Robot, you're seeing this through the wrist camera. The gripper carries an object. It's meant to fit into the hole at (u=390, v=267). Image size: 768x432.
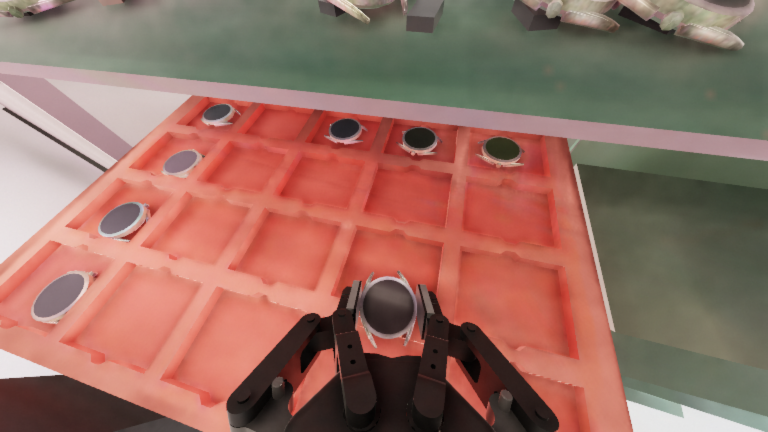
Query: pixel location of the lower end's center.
(387,306)
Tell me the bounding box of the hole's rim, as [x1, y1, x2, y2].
[328, 221, 445, 328]
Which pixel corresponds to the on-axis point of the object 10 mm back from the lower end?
(388,305)
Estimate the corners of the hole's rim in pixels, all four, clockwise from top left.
(356,221), (445,238), (433,328), (328,300)
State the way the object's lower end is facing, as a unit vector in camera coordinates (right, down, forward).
[-0.05, 0.45, 0.89]
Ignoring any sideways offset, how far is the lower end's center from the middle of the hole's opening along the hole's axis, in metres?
Unclear from this far: probably 0.0000 to 0.0130 m. A closer look would help.
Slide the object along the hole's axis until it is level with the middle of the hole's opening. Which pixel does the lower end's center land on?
(387,308)
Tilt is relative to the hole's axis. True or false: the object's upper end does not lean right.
false
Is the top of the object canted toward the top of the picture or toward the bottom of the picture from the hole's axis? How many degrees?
Down, 4°
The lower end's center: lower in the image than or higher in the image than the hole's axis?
Lower
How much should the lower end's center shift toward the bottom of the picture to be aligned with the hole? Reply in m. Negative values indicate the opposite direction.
-0.0351
